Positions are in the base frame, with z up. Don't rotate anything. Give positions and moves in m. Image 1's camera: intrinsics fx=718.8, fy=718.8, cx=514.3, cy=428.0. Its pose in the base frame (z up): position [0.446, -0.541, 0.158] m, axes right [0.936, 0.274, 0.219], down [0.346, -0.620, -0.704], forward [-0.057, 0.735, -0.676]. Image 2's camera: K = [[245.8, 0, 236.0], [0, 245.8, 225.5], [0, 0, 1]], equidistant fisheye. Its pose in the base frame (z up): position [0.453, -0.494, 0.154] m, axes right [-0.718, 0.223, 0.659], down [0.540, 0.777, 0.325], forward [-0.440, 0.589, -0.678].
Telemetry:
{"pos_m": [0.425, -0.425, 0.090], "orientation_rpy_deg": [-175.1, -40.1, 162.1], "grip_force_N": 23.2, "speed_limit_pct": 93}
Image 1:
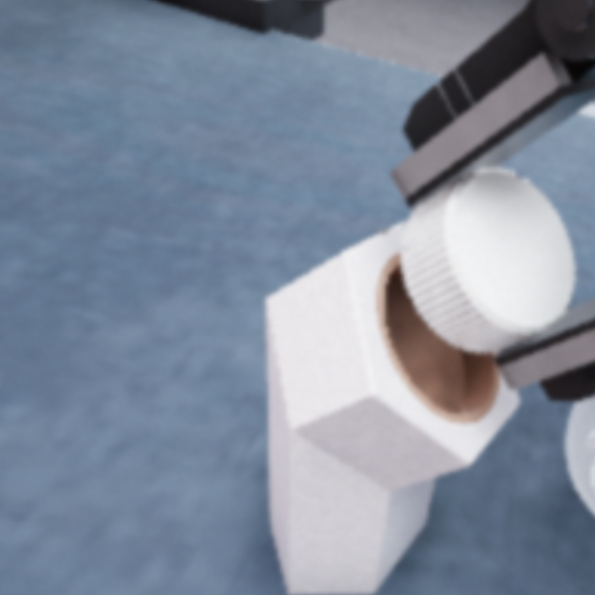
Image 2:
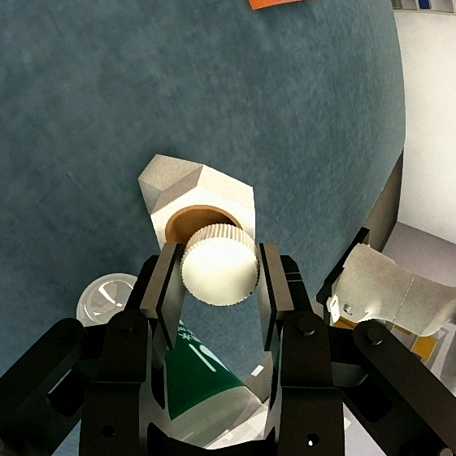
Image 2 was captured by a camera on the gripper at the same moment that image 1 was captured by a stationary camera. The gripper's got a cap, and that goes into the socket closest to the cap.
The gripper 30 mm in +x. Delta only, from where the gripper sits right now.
[0.030, 0.000, 0.000]
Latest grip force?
23.2 N
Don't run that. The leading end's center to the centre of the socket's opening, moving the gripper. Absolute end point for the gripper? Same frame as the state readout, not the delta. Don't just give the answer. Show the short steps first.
Now at [0.425, -0.425, 0.090]
Move by [-0.002, -0.002, -0.014]
x: 0.425 - 0.002 = 0.423
y: -0.425 - 0.002 = -0.427
z: 0.090 - 0.014 = 0.076
Answer: [0.423, -0.427, 0.076]
